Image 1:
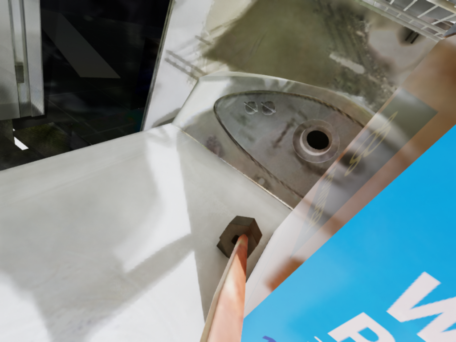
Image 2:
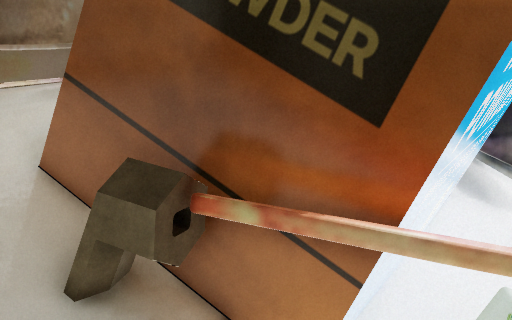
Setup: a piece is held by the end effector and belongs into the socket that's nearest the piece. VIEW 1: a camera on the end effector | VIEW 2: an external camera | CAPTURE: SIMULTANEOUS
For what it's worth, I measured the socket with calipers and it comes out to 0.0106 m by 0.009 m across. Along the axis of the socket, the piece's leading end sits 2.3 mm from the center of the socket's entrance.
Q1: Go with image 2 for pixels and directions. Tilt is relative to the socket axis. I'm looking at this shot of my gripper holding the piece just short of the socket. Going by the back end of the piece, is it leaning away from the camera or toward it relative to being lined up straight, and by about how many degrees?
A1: Away from the camera, 6.7°
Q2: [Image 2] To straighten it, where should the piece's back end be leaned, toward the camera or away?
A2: It should be leaned toward the camera.
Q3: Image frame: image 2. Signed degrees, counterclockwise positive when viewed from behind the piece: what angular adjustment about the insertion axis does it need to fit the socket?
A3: +15.5
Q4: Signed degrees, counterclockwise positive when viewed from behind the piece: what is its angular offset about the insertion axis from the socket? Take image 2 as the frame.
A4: -15.5
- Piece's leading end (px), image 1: x=243, y=237
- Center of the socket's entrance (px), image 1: x=237, y=241
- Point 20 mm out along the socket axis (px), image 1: x=231, y=250
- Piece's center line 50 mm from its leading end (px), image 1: x=236, y=269
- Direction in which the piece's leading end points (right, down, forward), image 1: [0.16, -0.14, 0.98]
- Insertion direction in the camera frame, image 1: [0.30, -0.09, 0.95]
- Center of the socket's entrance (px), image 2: x=181, y=221
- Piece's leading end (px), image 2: x=191, y=201
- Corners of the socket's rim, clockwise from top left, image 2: x=173, y=214, x=191, y=205, x=190, y=228, x=172, y=238
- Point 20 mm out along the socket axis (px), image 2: x=231, y=237
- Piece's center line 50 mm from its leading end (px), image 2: x=334, y=228
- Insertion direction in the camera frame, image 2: [-0.87, -0.22, 0.44]
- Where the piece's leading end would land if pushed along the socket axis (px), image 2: x=186, y=200
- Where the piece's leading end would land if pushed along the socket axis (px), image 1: x=244, y=236
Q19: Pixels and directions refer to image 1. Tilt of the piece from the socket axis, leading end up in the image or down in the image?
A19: Up
